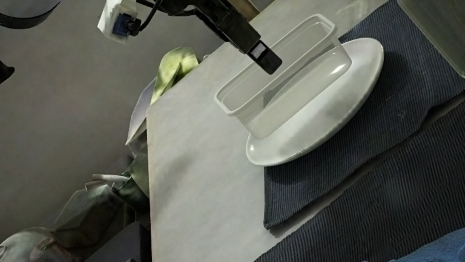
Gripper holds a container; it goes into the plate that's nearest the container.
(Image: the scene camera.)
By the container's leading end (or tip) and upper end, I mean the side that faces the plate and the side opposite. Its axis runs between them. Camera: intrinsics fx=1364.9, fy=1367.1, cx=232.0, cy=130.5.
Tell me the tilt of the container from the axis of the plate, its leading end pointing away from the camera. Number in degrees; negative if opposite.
-1

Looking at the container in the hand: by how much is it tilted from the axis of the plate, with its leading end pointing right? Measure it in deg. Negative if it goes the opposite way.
-5

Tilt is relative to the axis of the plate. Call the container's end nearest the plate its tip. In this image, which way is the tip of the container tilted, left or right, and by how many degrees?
Left, 5 degrees
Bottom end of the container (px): [299, 95]
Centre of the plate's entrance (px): [313, 99]
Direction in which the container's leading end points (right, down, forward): [0.59, 0.73, 0.33]
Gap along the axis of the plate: 14.7 mm
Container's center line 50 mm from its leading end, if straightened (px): [270, 64]
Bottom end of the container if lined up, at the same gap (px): [305, 90]
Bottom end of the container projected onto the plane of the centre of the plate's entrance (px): [308, 104]
